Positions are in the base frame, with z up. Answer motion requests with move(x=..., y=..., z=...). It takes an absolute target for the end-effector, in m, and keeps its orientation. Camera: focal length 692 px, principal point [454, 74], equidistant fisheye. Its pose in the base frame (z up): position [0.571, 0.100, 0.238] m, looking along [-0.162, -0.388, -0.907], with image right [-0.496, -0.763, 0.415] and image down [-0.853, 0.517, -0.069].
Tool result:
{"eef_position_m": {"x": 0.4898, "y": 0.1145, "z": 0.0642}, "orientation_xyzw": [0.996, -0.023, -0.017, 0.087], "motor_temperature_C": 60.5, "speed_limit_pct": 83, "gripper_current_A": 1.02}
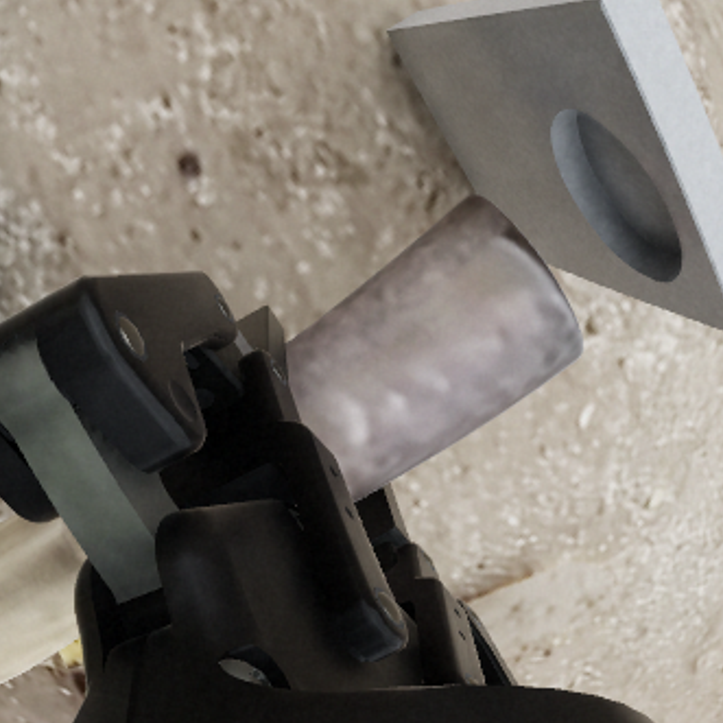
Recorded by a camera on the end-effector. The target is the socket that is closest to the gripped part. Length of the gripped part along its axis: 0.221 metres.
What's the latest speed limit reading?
83%
